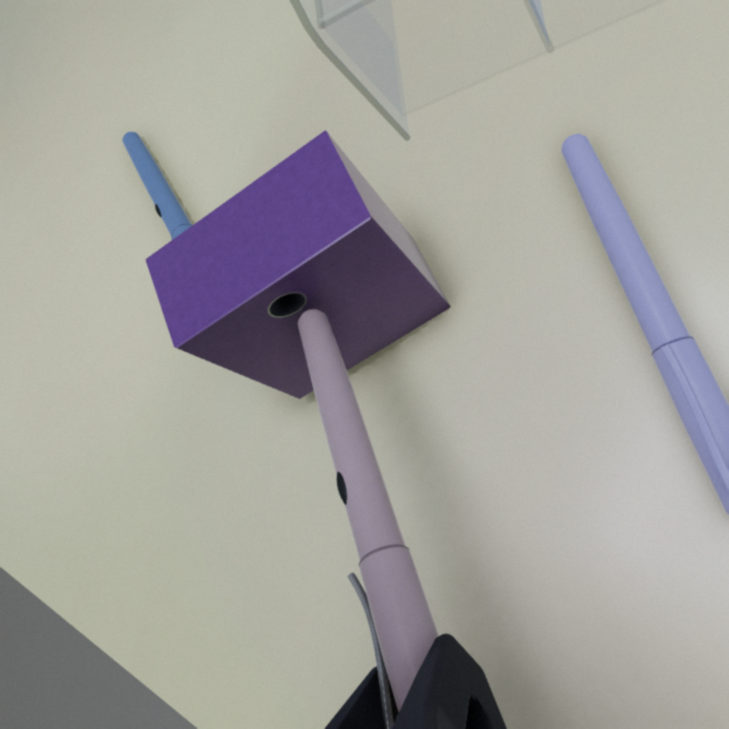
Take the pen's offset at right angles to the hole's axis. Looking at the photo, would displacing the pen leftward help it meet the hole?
Yes
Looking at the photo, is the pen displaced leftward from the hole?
No
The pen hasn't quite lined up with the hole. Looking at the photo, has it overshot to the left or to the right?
It has overshot to the right.
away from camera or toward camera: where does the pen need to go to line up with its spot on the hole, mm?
toward camera, 7.7 mm
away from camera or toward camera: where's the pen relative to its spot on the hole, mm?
away from camera, 7.7 mm
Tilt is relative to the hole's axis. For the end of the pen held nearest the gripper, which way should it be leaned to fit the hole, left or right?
right
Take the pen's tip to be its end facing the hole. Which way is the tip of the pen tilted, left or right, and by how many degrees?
Right, 5 degrees
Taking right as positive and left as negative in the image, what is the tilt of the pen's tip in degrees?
5°
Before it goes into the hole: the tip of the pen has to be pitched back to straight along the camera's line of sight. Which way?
Toward the lens
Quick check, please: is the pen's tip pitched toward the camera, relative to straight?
No
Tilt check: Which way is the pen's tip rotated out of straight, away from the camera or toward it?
The tip is rotated 13° away from the camera.
